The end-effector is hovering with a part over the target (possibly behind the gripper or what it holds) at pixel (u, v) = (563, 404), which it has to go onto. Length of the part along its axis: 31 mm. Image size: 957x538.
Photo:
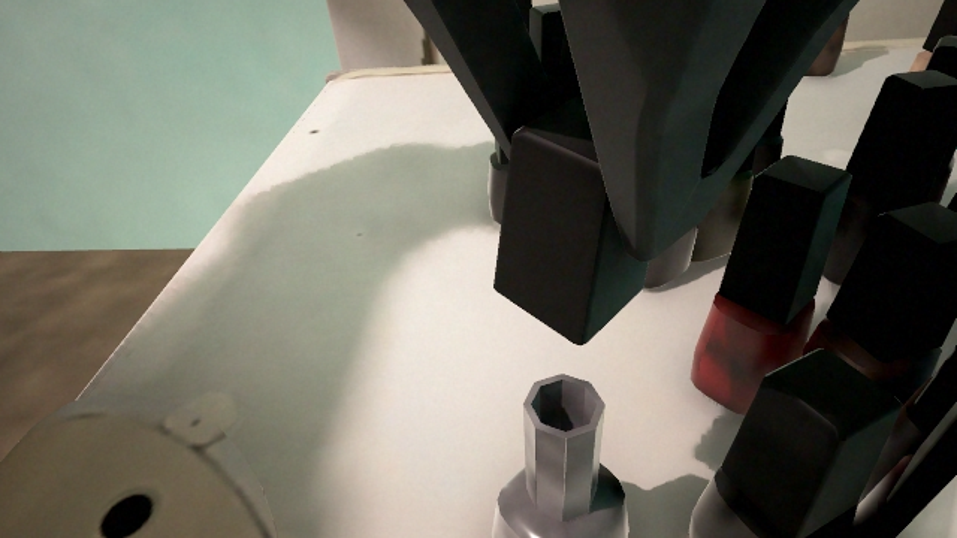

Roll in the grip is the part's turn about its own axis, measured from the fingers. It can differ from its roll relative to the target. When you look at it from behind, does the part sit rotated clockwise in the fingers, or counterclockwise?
counterclockwise
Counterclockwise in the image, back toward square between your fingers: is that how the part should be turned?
No
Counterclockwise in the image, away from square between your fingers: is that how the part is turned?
Yes
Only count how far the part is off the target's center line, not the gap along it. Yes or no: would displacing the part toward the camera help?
Yes
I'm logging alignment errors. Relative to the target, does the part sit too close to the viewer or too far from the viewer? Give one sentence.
It sits too far from the viewer.
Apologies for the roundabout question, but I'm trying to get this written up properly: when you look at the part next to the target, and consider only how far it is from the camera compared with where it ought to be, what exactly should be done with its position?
Move it closer to the camera
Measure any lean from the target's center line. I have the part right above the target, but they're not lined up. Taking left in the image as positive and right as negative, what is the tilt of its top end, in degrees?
-5°
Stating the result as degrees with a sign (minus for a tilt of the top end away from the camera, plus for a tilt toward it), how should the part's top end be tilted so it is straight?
-6°
